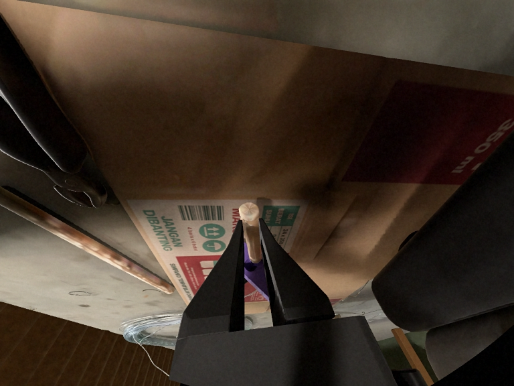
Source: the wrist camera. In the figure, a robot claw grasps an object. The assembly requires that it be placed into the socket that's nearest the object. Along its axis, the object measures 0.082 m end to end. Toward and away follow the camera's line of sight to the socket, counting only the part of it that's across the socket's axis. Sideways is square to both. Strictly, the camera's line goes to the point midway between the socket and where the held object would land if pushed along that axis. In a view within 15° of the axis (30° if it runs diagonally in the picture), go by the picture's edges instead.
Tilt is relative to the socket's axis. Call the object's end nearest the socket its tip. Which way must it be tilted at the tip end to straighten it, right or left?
right
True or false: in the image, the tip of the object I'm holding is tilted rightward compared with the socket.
False
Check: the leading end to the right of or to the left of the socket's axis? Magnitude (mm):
8.4 mm right
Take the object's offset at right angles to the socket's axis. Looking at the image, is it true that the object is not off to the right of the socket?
No
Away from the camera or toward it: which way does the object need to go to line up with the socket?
toward
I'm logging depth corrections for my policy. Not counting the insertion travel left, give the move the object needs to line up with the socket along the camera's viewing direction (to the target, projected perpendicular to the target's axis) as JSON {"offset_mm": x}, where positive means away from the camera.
{"offset_mm": -4.0}
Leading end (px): (255, 257)
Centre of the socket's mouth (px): (250, 264)
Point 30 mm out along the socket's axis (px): (243, 251)
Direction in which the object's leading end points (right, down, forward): [0.06, 0.75, 0.66]
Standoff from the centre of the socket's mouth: 1.5 mm
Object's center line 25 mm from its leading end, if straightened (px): (250, 246)
